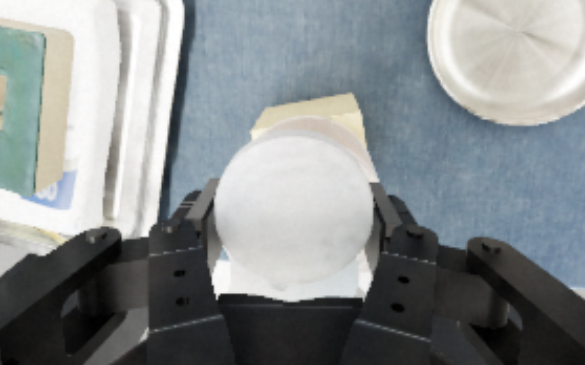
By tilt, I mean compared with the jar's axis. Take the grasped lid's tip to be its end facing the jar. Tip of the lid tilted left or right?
Left
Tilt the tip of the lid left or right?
Right
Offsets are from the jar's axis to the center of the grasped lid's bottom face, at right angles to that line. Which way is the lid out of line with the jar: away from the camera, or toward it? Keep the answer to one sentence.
It is out of line toward the camera.
